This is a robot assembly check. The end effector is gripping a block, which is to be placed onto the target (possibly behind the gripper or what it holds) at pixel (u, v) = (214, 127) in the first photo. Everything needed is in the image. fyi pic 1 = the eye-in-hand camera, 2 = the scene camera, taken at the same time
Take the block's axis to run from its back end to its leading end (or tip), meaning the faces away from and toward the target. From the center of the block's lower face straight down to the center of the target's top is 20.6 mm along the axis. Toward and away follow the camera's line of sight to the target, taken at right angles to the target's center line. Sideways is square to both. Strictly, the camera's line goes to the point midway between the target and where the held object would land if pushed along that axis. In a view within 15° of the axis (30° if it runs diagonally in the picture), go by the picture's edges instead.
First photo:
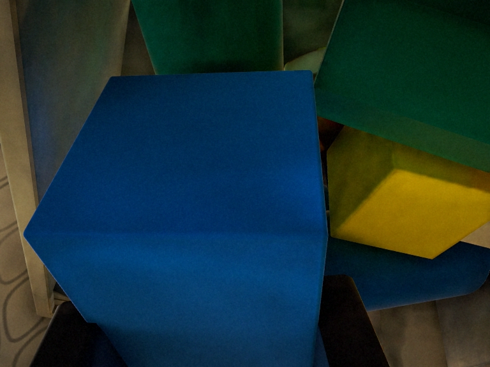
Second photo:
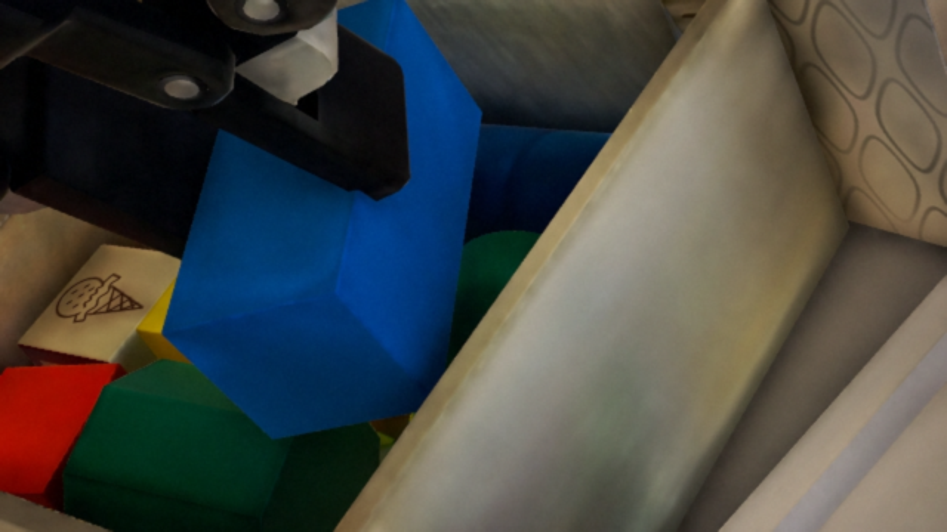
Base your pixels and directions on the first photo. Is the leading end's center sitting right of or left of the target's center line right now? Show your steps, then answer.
Leading end at (229, 208), target at (214, 127)
Gap along the axis ≈ 20.6 mm
Pushed straight on, it lands at (239, 131)
Its miss has a component of 24.7 px right
Scale that way ≈ 4.54 px/mm
Offset = 24.7 / 4.54 = 5.4 mm
Answer: Right
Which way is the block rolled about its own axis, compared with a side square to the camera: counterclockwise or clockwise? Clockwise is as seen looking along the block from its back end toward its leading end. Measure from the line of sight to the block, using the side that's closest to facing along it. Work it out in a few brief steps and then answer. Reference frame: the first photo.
Across its leading end, its midline runs from (155, 208) to (306, 208)
Square to the camera, that would run from (153, 199) to (304, 217)
So it's rolled about 10° counterclockwise
Answer: Counterclockwise
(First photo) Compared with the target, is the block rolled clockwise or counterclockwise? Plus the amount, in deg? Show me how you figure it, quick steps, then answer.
Across its leading end, its midline runs from (155, 208) to (306, 208)
Matched to the target, that would run from (155, 209) to (306, 208)
So it's rolled about 1° clockwise
Answer: Clockwise, 1°
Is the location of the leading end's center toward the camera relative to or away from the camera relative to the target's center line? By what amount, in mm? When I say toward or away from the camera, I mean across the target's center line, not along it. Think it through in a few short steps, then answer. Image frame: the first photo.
The first photo: leading end at (229, 208), target at (214, 127)
The second photo: leading end at (382, 268), target at (465, 354)
Let g be the gap along the axis, d the offset away from the first photo's camera, and s the offset to the right in the first photo
s ≈ 5.4 mm
In the first photo it looks 14.7 mm out along the axis: 0.72 g + 0.69 d - 0.03 s = 14.7
In the second photo it looks -3.7 mm across the axis (right is positive): 0.71 d - 0.7 s = -3.7
Solving: g = 20.5 mm, d = 0.1 mm
Answer: Away, 0.1 mm
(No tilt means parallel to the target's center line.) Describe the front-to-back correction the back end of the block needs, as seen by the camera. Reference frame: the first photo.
Leaning away from the camera
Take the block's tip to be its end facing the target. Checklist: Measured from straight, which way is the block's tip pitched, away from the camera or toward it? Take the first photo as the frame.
The tip is pitched 8° away from the camera.
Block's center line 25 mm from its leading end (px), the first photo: (214, 335)
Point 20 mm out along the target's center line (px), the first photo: (201, 201)
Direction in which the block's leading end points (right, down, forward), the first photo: [0.06, -0.71, 0.70]
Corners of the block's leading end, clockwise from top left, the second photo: (334, 153), (483, 111), (441, 409), (272, 441)
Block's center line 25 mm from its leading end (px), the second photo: (299, 169)
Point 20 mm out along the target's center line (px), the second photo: (412, 271)
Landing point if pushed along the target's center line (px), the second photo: (438, 353)
